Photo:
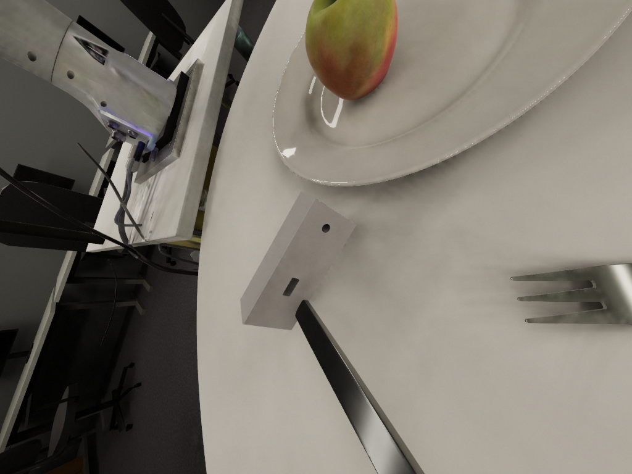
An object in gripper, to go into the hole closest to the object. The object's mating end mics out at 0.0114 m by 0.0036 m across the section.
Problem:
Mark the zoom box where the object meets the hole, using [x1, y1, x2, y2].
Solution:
[250, 250, 350, 350]
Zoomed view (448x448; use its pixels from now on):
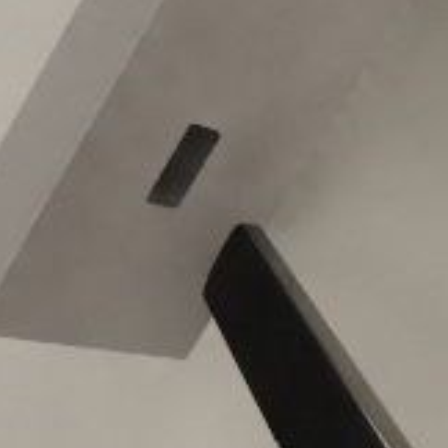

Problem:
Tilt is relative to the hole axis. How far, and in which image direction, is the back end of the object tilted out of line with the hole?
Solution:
4° to the right

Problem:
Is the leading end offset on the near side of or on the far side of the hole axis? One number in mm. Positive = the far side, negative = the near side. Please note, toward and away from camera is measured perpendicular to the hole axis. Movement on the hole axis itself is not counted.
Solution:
3

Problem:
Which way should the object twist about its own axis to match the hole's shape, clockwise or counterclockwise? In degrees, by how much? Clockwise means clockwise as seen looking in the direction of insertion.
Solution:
clockwise, 3°
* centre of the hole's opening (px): [183, 166]
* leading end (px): [228, 256]
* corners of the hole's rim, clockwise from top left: [191, 122], [223, 132], [176, 209], [144, 201]
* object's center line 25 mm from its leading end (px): [329, 421]
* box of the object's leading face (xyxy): [198, 217, 258, 295]
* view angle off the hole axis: 40°
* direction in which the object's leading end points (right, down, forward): [-0.47, -0.34, 0.82]
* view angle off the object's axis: 47°
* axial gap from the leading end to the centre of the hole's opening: 16 mm
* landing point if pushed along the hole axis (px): [190, 179]
